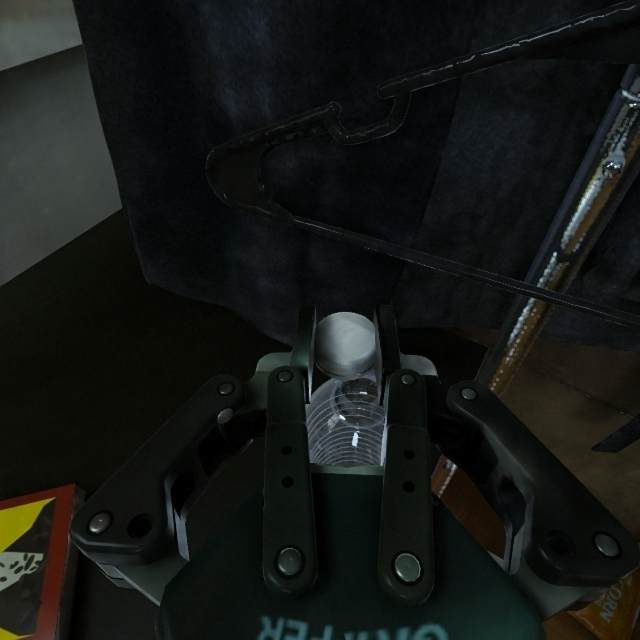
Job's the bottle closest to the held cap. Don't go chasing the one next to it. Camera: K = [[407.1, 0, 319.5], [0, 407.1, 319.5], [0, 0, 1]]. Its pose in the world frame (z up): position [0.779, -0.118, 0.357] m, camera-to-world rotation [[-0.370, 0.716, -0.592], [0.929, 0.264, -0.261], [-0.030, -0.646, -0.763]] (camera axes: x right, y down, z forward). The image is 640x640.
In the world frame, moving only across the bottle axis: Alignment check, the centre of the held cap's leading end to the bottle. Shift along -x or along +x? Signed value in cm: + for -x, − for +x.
-0.37
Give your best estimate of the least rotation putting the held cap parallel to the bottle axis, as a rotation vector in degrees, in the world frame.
[0, 0, 0]
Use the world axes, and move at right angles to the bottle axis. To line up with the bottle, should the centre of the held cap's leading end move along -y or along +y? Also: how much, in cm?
+y, 0.98 cm
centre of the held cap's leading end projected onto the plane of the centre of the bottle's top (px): [344, 373]
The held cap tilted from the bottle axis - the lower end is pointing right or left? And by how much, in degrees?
0°
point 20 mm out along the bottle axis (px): [364, 361]
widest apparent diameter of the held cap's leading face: 65 px
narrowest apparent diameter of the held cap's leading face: 53 px
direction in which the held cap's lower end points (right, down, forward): [0.03, 0.64, 0.76]
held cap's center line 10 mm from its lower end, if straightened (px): [345, 338]
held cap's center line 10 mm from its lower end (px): [345, 338]
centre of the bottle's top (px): [362, 386]
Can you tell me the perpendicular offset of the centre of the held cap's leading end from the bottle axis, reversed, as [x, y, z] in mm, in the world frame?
[3.7, 9.8, 0.0]
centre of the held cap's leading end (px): [345, 352]
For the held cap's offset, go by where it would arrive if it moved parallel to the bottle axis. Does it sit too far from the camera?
Yes.
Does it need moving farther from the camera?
No.
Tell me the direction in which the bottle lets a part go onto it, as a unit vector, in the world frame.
[0.00, 0.00, -1.00]
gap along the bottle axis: 1.65 cm
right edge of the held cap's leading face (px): [378, 354]
